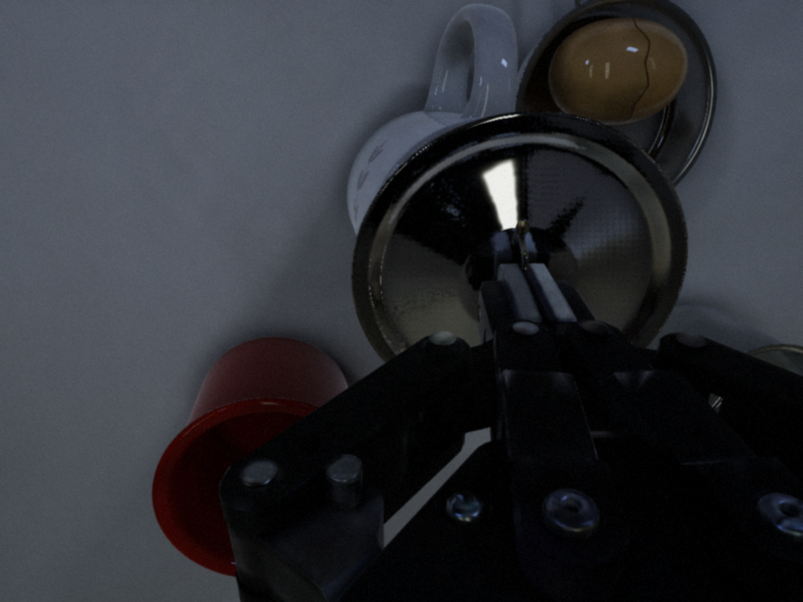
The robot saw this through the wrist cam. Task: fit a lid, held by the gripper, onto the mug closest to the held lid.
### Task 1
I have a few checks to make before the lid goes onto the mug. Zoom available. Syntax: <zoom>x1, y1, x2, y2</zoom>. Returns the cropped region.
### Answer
<zoom>220, 70, 690, 540</zoom>
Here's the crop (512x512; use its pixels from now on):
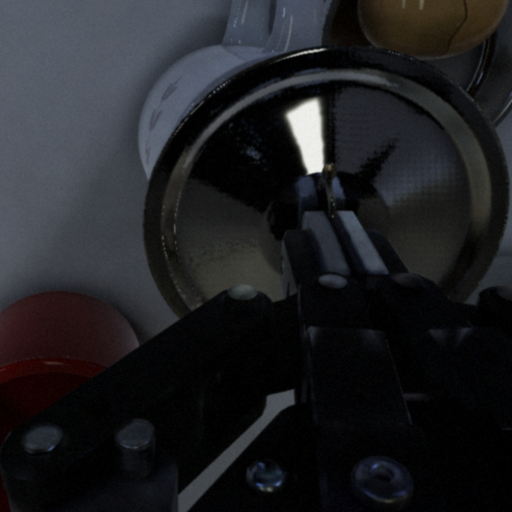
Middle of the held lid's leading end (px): (322, 224)
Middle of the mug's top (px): (286, 187)
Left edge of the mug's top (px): (158, 192)
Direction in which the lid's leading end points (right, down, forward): [0.01, -0.50, 0.87]
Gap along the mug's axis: 28.5 mm
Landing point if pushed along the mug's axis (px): (291, 198)
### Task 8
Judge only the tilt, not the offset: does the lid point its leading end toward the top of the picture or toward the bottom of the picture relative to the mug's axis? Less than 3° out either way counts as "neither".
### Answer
Up
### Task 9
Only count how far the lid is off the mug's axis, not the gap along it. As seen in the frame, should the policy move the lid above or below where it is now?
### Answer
Above
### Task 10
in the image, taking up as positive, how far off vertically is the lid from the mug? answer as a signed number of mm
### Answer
-3.8 mm
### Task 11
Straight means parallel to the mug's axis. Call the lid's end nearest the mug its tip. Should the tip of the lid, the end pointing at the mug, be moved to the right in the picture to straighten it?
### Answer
No
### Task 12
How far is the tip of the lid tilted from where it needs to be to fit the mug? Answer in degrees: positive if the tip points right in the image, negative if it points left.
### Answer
+9°
